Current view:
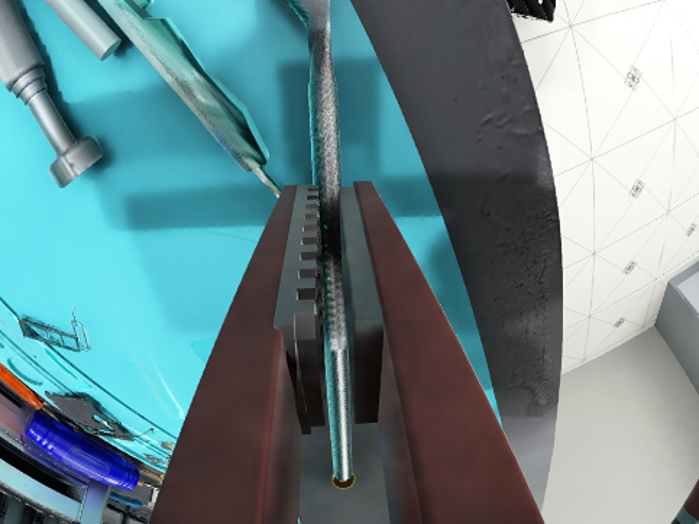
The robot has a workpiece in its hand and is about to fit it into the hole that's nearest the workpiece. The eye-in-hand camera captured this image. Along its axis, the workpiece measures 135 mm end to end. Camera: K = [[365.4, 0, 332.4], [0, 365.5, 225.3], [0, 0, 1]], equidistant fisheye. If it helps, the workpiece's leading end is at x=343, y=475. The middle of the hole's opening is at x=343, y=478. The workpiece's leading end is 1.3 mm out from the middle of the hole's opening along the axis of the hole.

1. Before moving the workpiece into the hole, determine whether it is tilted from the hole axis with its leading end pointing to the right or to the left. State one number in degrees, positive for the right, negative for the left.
2
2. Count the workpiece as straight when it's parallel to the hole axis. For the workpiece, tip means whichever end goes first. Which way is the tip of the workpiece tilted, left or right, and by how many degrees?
Right, 2 degrees
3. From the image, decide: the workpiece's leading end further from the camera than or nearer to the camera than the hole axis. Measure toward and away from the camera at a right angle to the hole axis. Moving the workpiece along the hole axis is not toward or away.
further
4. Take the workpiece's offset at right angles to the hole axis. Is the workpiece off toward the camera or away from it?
away
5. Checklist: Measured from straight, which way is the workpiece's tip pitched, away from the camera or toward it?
The tip is pitched 21° toward the camera.
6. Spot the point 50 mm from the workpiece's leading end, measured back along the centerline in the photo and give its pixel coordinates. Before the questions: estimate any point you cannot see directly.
x=335, y=327
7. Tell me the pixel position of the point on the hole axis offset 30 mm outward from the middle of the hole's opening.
x=343, y=441
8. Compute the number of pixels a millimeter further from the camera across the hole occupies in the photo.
3.1
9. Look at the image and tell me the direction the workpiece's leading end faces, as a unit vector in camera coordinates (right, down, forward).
[0.05, 0.98, 0.21]
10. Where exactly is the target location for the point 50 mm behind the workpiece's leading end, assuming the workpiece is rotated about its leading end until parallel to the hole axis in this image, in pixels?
x=344, y=392
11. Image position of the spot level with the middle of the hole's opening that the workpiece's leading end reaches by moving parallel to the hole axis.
x=343, y=476
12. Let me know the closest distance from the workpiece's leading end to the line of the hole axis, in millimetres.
0.8 mm
